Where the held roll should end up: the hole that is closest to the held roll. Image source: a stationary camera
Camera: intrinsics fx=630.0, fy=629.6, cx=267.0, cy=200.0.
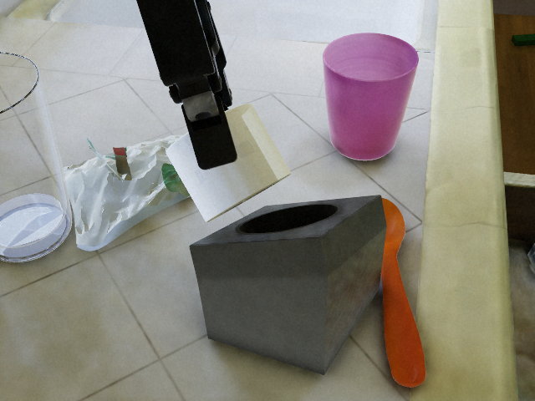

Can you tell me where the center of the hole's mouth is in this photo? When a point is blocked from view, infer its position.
[288, 218]
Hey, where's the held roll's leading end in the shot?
[249, 198]
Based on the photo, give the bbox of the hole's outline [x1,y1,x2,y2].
[239, 204, 337, 233]
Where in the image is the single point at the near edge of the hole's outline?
[292, 228]
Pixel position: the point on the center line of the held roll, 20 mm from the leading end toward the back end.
[232, 169]
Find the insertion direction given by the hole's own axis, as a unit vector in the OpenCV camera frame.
[0.21, 0.96, 0.17]
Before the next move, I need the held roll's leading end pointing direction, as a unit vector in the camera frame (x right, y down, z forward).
[0.50, 0.87, 0.00]
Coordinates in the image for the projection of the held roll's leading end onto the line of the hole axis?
[282, 191]
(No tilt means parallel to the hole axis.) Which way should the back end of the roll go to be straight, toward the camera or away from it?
Toward the camera, by 10.1°.
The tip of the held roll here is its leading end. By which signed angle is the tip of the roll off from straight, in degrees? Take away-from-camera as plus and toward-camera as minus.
-10.1°
